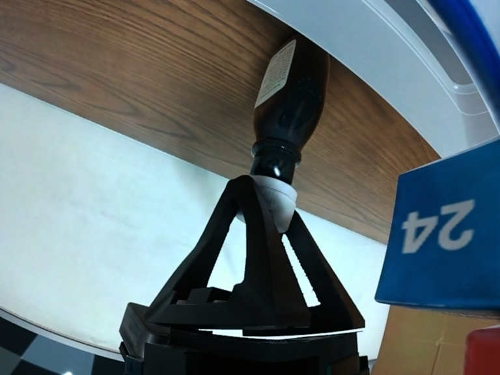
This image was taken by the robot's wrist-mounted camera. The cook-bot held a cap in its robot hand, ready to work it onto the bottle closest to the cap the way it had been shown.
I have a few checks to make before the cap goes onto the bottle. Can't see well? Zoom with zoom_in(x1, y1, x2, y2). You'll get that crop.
zoom_in(220, 140, 320, 240)
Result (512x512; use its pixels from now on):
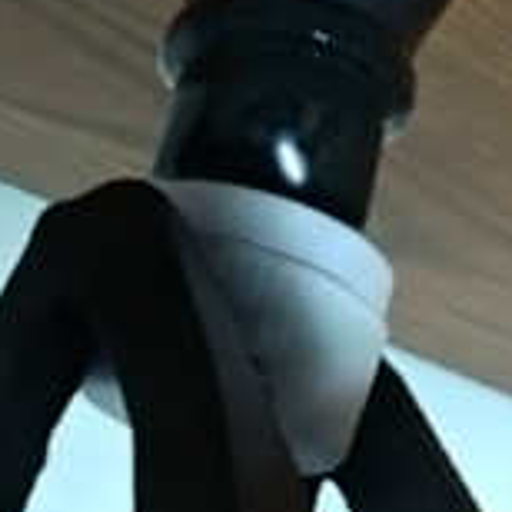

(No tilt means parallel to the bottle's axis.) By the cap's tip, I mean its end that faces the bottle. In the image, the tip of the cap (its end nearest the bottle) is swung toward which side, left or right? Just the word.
right

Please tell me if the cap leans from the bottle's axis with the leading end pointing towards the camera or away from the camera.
away

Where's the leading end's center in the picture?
(262, 243)

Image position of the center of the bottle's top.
(255, 211)

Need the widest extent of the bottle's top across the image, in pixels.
222 px

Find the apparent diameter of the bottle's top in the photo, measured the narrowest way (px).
78 px

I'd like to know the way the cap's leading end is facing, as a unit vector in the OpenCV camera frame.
[0.31, -0.89, 0.33]

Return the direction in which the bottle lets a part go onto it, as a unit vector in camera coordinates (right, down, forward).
[0.25, -0.92, 0.31]

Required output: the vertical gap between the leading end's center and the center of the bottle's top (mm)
3.5 mm

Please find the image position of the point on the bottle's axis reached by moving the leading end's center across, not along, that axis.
(247, 241)

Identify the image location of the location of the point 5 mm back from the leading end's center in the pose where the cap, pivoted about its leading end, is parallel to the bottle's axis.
(252, 287)

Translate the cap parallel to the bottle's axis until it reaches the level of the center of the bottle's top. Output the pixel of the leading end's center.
(270, 213)
